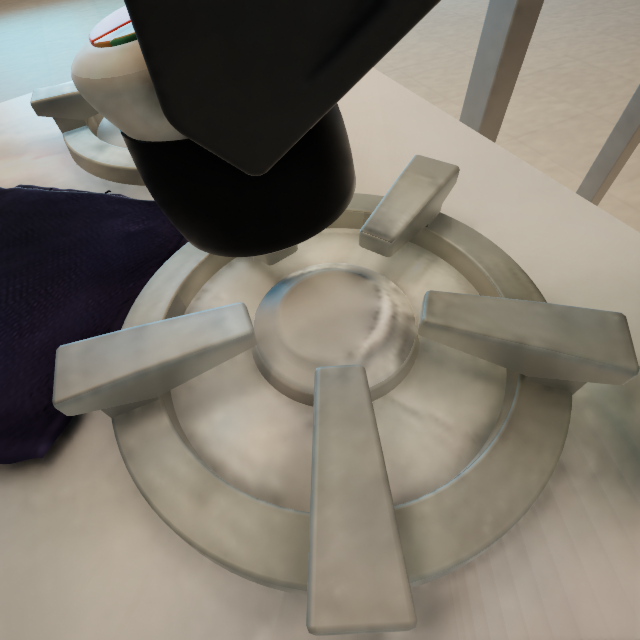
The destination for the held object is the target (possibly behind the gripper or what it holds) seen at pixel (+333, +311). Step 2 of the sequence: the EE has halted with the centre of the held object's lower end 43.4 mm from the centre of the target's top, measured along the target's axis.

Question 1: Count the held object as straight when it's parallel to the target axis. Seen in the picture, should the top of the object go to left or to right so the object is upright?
right
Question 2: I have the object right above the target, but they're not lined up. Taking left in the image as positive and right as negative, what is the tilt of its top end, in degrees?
12°
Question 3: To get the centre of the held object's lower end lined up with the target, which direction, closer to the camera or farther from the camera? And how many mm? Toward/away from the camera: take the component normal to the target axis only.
farther, 7 mm
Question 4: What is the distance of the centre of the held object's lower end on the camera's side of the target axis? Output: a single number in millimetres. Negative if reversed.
7
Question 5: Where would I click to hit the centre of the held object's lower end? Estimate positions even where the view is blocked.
(263, 202)
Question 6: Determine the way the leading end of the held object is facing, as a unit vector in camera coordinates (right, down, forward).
[0.26, 0.55, 0.79]
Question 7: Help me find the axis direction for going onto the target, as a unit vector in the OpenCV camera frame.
[0.04, 0.59, 0.80]
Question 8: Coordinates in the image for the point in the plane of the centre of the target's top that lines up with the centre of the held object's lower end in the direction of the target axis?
(289, 336)
